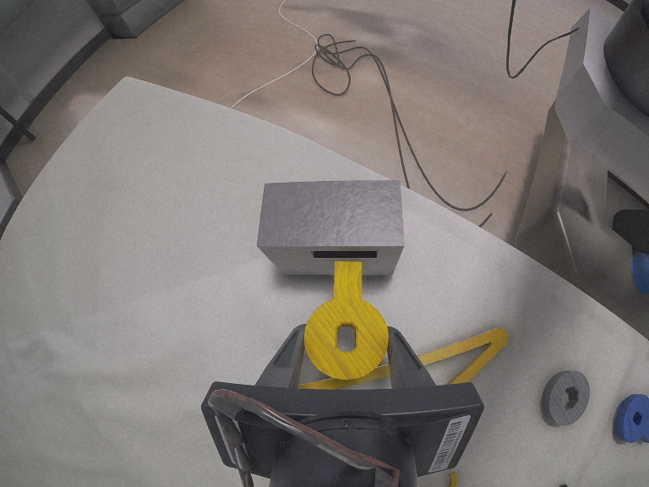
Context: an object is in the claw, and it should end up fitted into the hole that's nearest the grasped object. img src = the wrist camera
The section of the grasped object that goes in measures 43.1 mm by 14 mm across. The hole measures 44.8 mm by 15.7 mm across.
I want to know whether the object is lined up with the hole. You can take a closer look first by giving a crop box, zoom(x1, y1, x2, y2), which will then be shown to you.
zoom(210, 200, 420, 410)
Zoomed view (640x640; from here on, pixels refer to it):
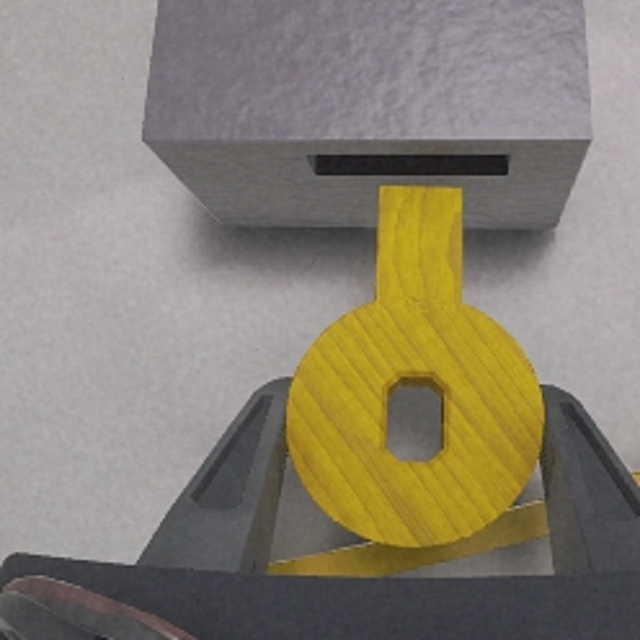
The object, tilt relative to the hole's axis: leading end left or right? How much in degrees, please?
Right, 0.3 degrees
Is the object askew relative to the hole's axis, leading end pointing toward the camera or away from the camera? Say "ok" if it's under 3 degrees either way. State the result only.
Away
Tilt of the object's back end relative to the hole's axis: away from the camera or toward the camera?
Toward
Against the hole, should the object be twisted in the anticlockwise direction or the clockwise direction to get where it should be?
anticlockwise
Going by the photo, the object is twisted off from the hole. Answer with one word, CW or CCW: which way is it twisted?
CW
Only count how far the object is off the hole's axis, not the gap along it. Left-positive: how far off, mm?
-2.6 mm
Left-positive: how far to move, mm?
2.6 mm
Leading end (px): (420, 197)
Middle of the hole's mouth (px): (409, 165)
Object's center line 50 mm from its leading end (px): (414, 423)
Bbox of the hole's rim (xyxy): [304, 153, 511, 175]
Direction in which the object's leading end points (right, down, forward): [0.05, -0.91, 0.42]
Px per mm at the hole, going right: 4.5
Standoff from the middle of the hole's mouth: 7.3 mm
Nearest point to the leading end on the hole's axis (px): (408, 196)
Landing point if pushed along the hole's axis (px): (420, 166)
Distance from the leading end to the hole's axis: 2.7 mm
